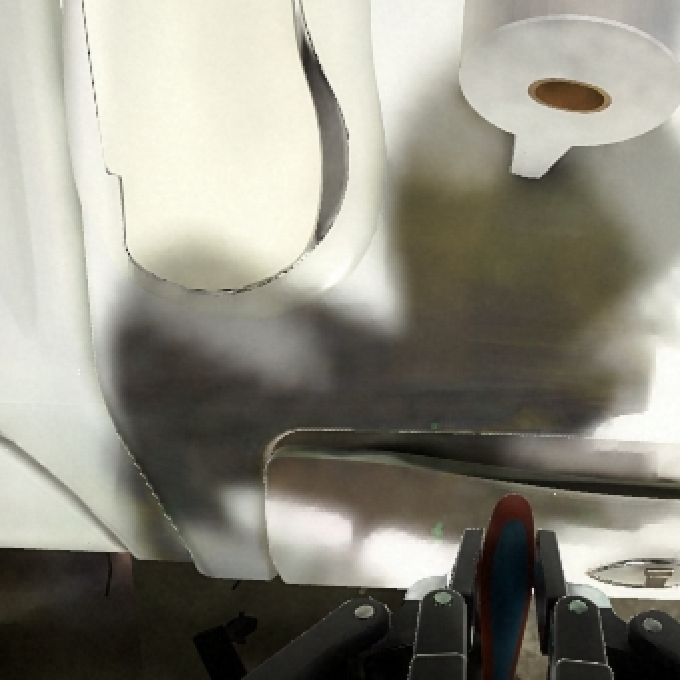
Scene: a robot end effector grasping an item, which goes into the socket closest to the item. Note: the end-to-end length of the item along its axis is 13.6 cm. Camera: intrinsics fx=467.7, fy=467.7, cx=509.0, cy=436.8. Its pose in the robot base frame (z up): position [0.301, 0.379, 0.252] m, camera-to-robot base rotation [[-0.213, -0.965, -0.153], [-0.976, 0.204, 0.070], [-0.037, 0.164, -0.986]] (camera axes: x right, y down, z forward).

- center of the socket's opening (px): [569, 96]
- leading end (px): [514, 494]
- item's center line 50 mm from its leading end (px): [501, 635]
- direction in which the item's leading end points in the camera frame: [0.10, -0.99, 0.09]
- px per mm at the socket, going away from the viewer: 1.6
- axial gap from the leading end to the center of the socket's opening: 137.7 mm
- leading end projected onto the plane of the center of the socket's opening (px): [558, 75]
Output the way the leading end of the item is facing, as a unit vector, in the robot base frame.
[0.92, -0.29, -0.26]
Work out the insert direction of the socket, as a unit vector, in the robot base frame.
[0.95, -0.31, 0.00]
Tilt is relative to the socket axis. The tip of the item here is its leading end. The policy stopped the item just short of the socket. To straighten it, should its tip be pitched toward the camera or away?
Its tip should be pitched toward the camera.
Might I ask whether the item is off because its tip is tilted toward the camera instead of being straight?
No
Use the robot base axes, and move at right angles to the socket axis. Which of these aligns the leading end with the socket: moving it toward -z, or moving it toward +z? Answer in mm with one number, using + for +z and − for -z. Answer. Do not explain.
-11.5
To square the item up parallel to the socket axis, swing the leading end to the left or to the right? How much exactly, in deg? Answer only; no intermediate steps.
right, 1 degree
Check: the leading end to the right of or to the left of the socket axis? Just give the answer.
left
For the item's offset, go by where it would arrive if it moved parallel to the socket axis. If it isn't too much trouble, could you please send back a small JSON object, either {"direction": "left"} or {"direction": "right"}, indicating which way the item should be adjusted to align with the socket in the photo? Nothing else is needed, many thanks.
{"direction": "right"}
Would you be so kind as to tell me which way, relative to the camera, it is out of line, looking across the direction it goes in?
Toward the camera
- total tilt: 15 degrees
